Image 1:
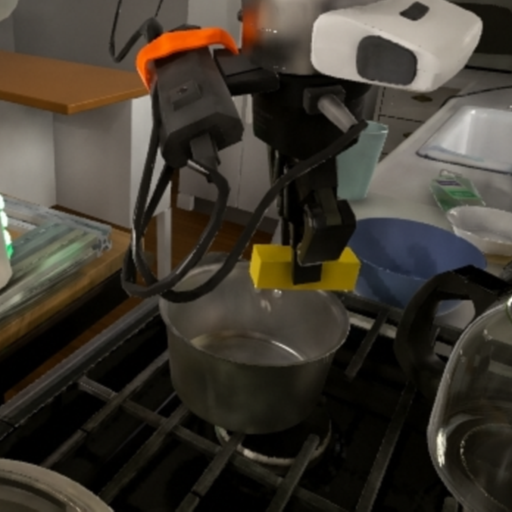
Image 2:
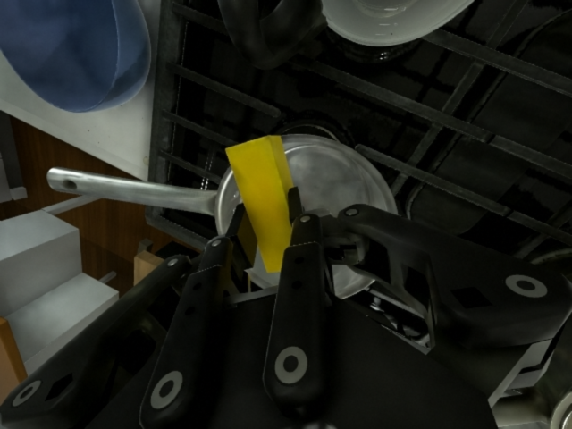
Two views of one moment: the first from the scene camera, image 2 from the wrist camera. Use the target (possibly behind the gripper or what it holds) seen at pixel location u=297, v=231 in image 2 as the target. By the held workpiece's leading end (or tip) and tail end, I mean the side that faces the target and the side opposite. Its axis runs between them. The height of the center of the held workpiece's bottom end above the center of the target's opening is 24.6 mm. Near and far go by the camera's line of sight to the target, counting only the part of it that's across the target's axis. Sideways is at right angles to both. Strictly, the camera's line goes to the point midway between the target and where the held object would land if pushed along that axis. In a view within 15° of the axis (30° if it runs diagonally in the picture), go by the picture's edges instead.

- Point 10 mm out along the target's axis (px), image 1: (253, 295)
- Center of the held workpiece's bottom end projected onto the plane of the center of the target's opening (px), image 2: (286, 190)
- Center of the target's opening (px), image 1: (252, 306)
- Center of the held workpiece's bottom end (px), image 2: (278, 200)
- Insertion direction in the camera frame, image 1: [-0.04, 0.91, 0.41]

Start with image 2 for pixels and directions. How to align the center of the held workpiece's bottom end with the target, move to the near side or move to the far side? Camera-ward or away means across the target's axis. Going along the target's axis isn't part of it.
Far side

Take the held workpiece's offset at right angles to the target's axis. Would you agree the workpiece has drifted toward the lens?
Yes
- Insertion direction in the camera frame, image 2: [0.24, -0.38, 0.89]

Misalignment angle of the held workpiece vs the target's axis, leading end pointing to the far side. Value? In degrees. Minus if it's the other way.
3.1
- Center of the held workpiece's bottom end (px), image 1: (300, 281)
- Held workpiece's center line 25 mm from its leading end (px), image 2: (268, 212)
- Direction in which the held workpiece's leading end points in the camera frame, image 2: [0.21, -0.34, 0.92]
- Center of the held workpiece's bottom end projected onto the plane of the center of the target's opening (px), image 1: (296, 306)

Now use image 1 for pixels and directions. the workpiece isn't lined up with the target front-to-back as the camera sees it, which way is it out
back, away from the camera

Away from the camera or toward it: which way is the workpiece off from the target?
away
